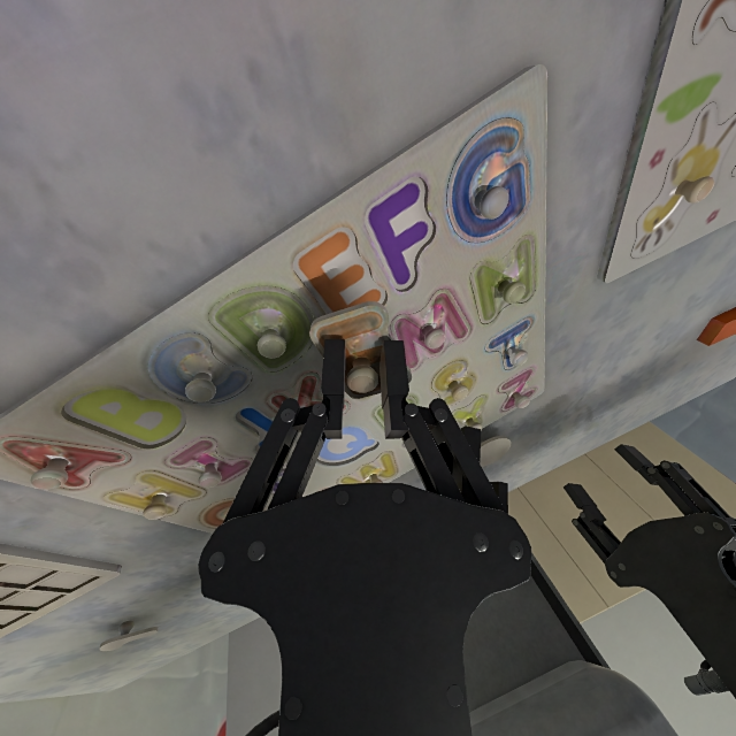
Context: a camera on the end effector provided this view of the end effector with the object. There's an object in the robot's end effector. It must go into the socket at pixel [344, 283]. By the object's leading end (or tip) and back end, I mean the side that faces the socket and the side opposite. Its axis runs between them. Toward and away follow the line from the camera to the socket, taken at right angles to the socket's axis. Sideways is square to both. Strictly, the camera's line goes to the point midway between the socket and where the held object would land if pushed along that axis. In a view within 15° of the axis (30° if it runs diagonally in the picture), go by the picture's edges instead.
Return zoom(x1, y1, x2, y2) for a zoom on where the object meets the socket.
zoom(190, 160, 490, 460)
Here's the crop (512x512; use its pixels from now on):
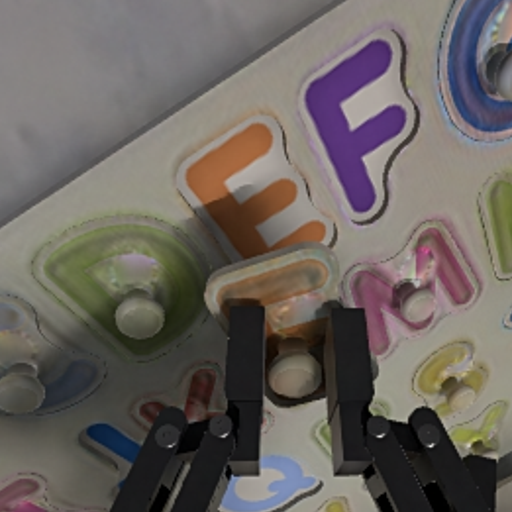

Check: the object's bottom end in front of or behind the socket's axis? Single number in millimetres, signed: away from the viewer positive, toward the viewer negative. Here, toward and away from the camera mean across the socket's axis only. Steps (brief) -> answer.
Leading end at [298, 330], socket at [263, 211]
Gap along the axis ≈ 35.6 mm
Pushed straight in, it lands at [261, 261]
Its miss has a component of 41.0 px away from the viewer
Scale that way ≈ 3.15 px/mm
Offset = 41.0 / 3.15 = 13.0 mm
So: 13.0

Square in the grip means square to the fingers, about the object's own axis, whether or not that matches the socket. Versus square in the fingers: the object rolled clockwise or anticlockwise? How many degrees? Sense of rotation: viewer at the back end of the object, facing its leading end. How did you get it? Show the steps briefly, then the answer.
Across its leading end, its midline runs from [240, 348] to [358, 311]
Square in the fingers, that would run from [234, 330] to [360, 330]
So it's rolled about 23° anticlockwise
So: 23° anticlockwise

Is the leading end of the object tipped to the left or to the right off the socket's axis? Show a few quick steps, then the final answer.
Leading end at [298, 330]
10 mm back along its center line: [300, 359]
If it were straight, that would be at [311, 355]
The difference has a component of 11.7 px to the left
At about 4.4 px/mm, that's 11.7 / 4.4 = 2.7 mm
Its back end leans asin(2.7 / 10) = 16° that way, so its leading end points to the right
So: Right

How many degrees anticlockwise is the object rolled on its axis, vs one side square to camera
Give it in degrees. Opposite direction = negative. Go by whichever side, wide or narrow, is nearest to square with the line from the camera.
18

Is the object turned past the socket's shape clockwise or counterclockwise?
clockwise
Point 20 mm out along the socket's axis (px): [284, 243]
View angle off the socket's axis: 27°
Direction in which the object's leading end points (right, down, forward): [-0.05, -0.69, 0.73]
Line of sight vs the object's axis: 41°
